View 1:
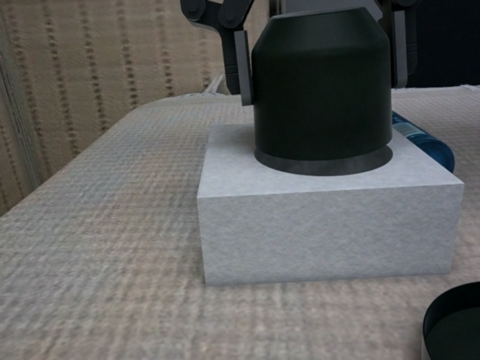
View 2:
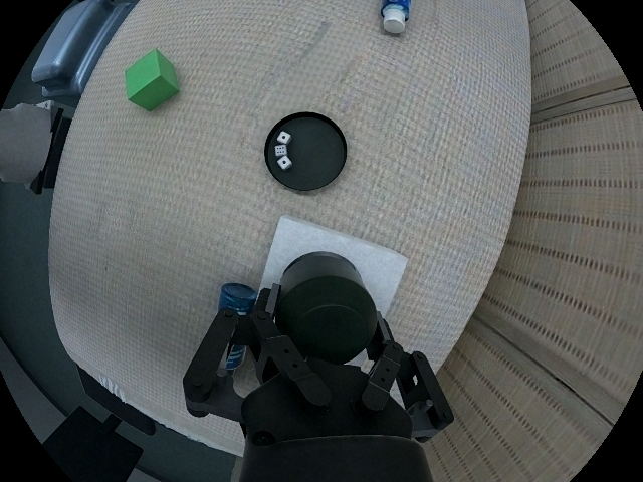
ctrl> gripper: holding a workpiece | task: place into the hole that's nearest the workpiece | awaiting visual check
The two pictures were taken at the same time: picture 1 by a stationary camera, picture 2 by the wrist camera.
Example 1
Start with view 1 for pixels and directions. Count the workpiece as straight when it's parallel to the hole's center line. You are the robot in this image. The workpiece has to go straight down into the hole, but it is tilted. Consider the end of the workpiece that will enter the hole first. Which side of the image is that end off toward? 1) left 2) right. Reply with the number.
2
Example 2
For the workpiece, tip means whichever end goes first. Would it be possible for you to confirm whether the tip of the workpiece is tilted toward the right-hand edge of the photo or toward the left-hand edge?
It is tilted toward the right-hand edge.
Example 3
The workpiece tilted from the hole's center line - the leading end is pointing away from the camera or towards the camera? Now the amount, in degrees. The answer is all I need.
1 degree away
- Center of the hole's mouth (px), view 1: (321, 150)
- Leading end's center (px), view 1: (321, 136)
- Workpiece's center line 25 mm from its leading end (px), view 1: (319, 92)
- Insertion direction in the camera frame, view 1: [0.06, 0.92, 0.38]
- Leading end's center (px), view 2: (320, 298)
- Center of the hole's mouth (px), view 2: (321, 293)
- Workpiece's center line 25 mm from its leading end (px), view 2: (323, 310)
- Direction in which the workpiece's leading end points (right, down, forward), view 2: [-0.09, -0.15, 0.98]
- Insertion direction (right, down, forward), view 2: [-0.04, -0.15, 0.99]
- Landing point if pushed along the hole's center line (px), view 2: (320, 294)
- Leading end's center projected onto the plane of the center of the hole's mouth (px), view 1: (321, 149)
